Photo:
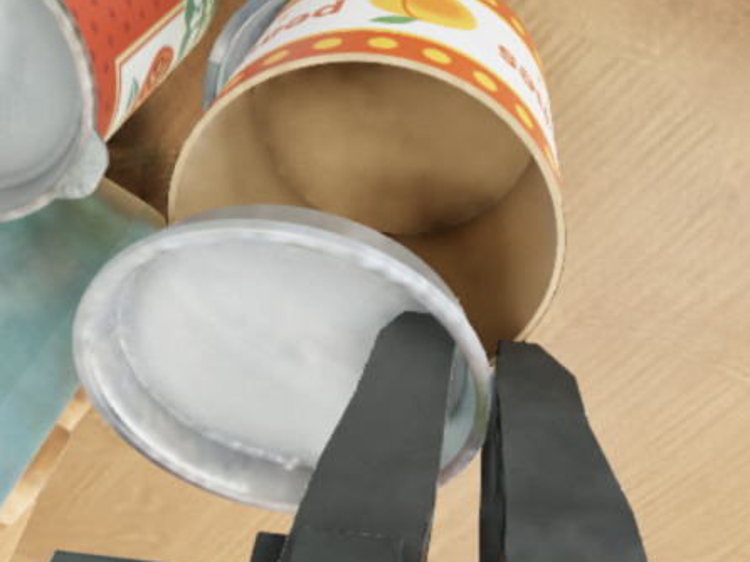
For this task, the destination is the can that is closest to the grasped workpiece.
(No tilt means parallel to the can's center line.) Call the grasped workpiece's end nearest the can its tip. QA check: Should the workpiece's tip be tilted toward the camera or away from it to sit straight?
The tip should be tilted 9° away from the camera.

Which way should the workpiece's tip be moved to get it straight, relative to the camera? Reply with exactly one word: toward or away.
away

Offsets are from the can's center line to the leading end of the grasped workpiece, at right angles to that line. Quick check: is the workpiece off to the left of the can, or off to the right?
It's off to the left.

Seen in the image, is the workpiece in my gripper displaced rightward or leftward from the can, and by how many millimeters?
Leftward, 6.2 mm

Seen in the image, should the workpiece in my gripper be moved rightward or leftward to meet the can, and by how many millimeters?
Rightward, 6.2 mm

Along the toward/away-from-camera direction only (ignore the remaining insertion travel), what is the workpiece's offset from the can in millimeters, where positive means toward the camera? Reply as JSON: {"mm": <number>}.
{"mm": -19.4}
